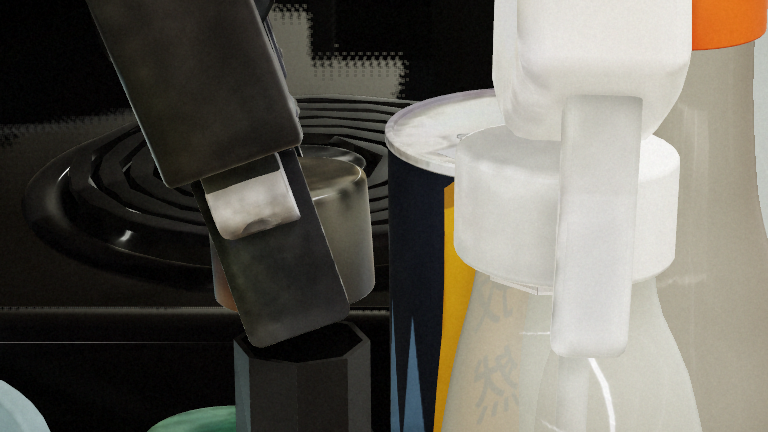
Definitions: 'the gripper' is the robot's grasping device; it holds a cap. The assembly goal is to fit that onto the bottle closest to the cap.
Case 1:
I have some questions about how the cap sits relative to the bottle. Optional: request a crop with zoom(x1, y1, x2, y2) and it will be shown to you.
zoom(160, 152, 440, 432)
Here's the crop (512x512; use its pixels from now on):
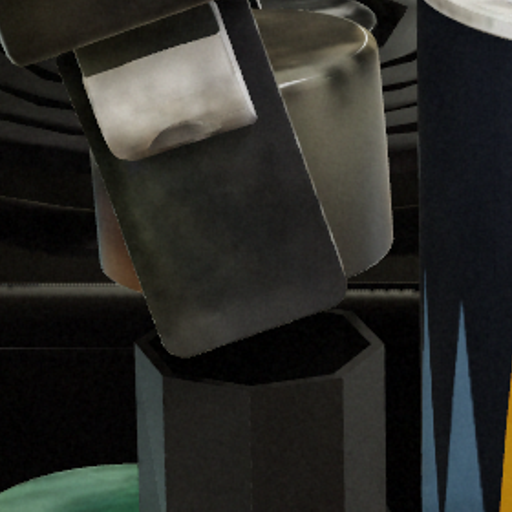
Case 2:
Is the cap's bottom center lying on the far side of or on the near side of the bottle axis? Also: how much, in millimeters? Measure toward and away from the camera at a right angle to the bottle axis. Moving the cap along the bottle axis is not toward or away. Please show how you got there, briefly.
Bottom at (247, 253), bottle at (257, 343)
Gap along the axis ≈ 7.9 mm
Pushed straight on, it lands at (248, 317)
Its miss has a component of 25.7 px to the far side
Scale that way ≈ 3.22 px/mm
Offset = 25.7 / 3.22 = 8.0 mm
Answer: 8.0 mm to the far side
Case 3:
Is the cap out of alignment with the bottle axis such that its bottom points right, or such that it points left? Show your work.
Bottom at (247, 253)
10 mm back along its center line: (241, 171)
If it were straight, that would be at (245, 171)
The difference has a component of 4.1 px left
At about 8.76 px/mm, that's 4.1 / 8.76 = 0.5 mm
Its top leans asin(0.5 / 10) = 3° that way, so its bottom points right
Answer: Right
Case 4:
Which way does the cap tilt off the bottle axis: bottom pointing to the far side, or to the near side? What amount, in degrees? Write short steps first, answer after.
If it were straight, the cap would be seen about 69° from end-on
It's seen about 70° from end-on
Its top leans 70 - 69 = 1° to the far side, so its bottom points to the near side
Answer: 1 deg to the near side
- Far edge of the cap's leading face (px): (246, 205)
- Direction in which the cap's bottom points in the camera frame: [0.06, 0.95, 0.31]
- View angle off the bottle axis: 68 deg
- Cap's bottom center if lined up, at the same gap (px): (256, 278)
